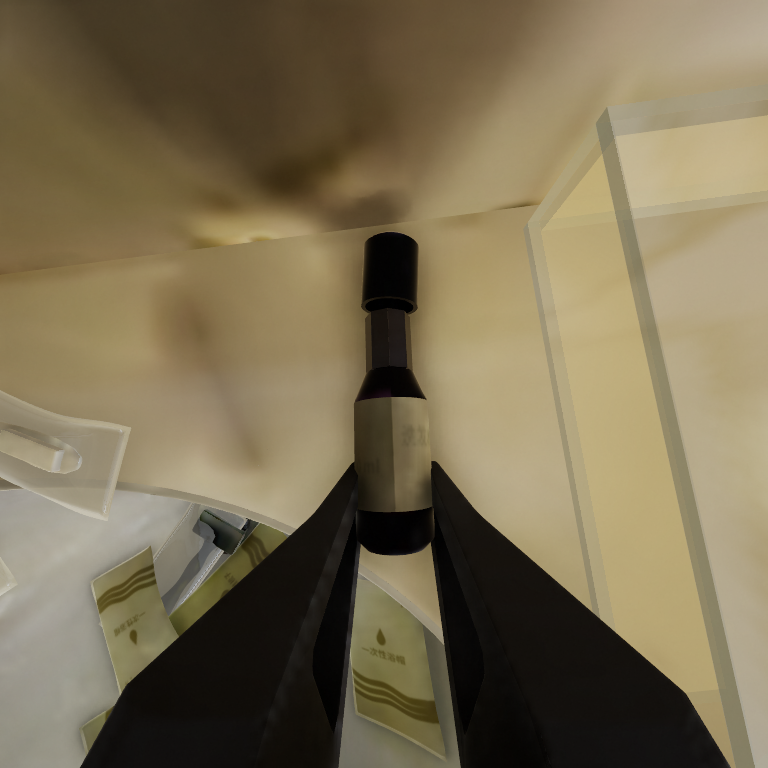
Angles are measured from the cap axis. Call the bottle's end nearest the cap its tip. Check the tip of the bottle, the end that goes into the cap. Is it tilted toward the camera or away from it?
Away from it

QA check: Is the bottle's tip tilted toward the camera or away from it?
The tip is tilted 6° away from the camera.

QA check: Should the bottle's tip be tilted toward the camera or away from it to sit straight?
The tip should be tilted 6° toward the camera.

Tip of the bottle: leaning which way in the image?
Left

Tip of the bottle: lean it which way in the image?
Right

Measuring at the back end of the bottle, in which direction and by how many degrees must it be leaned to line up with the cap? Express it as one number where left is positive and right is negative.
+4°
